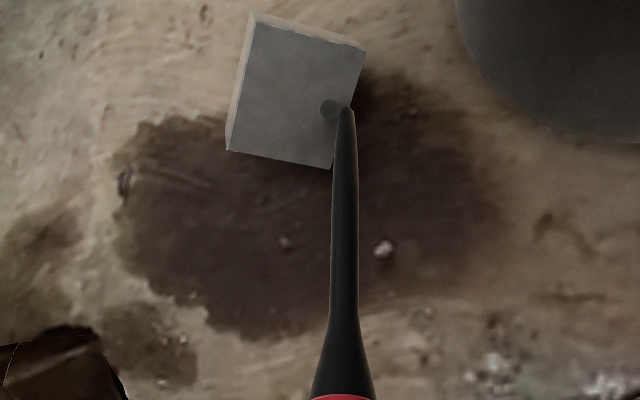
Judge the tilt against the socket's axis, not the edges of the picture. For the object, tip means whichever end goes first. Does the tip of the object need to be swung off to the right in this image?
No.

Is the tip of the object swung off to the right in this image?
Yes.

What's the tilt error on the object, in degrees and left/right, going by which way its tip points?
12.3° right

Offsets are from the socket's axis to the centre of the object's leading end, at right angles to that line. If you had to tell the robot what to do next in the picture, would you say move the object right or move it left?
I'd say move it left.

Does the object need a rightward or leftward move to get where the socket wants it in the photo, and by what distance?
Leftward, 6.1 mm

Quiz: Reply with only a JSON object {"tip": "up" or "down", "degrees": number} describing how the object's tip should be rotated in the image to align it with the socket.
{"tip": "down", "degrees": 11.2}

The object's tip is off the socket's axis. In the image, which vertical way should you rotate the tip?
Down
